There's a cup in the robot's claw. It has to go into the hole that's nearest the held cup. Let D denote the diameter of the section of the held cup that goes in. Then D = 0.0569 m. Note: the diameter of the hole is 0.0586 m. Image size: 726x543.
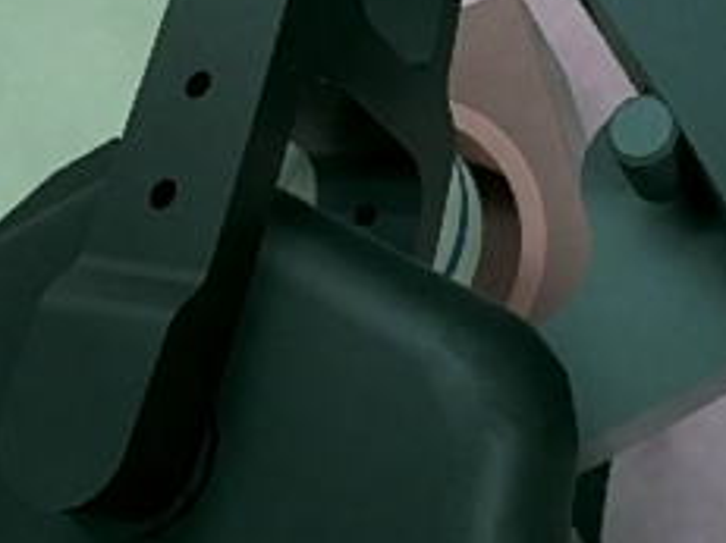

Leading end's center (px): [355, 242]
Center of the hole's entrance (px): [377, 251]
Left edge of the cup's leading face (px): [241, 267]
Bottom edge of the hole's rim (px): [388, 396]
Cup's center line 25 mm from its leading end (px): [294, 204]
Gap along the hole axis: 5.2 mm
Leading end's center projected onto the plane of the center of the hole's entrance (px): [366, 249]
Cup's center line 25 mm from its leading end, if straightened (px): [298, 205]

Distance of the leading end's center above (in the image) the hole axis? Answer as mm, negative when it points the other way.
1.0
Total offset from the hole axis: 2.5 mm
